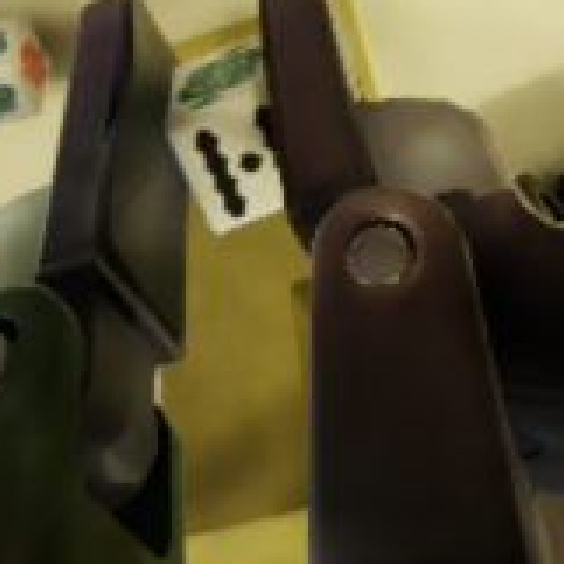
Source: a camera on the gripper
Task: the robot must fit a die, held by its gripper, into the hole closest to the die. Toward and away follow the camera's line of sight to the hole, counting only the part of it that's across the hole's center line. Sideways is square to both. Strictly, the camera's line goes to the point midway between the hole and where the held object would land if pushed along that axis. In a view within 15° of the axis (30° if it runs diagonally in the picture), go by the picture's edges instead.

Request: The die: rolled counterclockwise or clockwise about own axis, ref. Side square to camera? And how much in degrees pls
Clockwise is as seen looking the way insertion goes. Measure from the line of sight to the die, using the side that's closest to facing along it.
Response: clockwise, 7 deg
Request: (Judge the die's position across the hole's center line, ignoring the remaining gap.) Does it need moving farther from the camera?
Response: No.
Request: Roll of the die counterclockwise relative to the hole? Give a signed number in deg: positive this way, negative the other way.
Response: 8
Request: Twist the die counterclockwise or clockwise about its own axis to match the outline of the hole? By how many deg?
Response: clockwise, 8 deg
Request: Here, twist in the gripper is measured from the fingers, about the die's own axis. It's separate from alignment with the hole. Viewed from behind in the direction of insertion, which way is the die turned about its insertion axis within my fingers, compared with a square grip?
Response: Anticlockwise
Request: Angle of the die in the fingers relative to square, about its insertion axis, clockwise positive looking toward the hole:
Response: -9°
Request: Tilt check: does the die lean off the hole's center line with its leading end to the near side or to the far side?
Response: near side
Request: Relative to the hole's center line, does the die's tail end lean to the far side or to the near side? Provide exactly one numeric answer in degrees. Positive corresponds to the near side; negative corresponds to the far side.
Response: -17
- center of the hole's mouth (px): (349, 322)
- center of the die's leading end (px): (266, 177)
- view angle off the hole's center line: 29 deg
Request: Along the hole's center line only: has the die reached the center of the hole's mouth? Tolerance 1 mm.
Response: no
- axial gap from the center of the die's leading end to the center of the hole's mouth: 31.8 mm
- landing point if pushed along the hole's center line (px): (338, 299)
